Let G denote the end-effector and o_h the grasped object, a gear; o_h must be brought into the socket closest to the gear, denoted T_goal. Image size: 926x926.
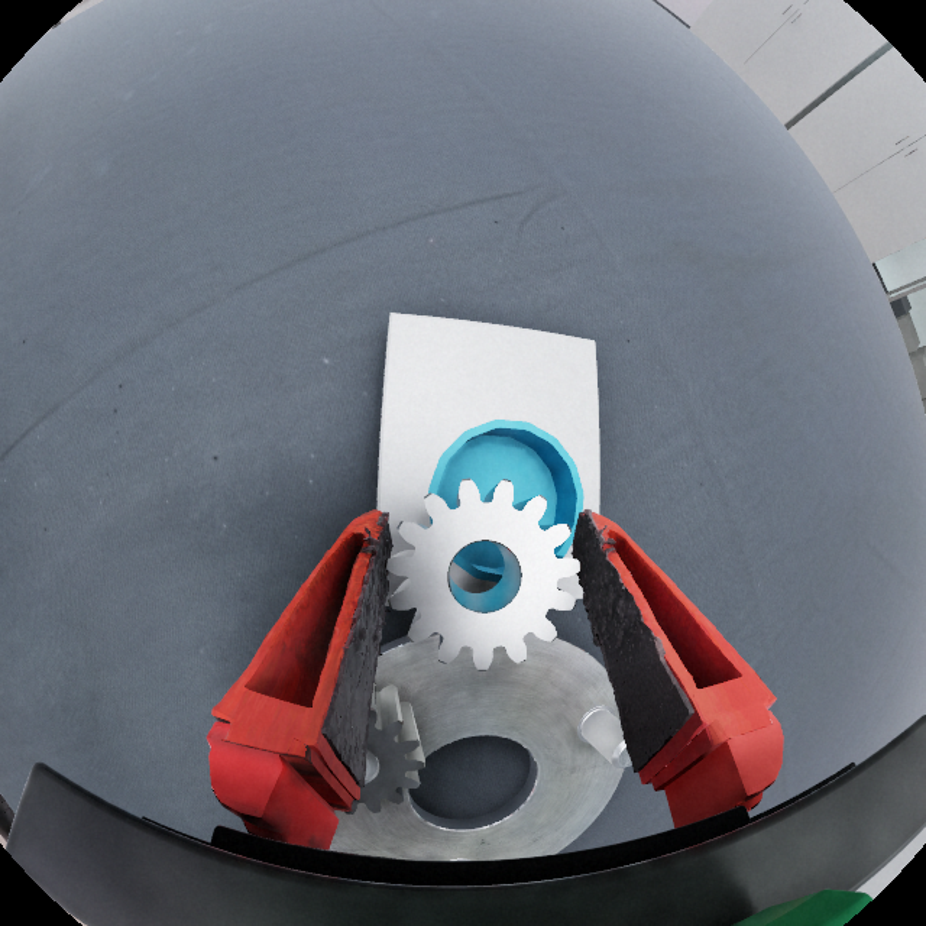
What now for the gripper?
Swing the gear's tail end 11° away from the camera, pivoting on its leading end. Move the gear 20.1 mm up in the image and 8.9 mm away from the camera. Then slide it straight in.
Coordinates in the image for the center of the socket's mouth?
[511, 501]
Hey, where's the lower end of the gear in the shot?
[476, 565]
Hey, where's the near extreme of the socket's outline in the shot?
[438, 483]
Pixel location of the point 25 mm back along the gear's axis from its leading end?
[484, 576]
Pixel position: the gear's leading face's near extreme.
[400, 547]
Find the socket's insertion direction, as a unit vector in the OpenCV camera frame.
[-0.22, 0.10, 0.97]
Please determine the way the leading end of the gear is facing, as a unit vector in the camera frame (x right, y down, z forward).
[-0.04, 0.15, 0.99]
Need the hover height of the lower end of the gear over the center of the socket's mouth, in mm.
10.2 mm
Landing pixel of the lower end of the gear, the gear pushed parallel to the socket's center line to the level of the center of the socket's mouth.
[468, 560]
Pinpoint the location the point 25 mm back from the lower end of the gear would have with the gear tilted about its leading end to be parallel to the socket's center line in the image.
[505, 582]
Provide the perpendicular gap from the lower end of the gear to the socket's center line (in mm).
22.0 mm
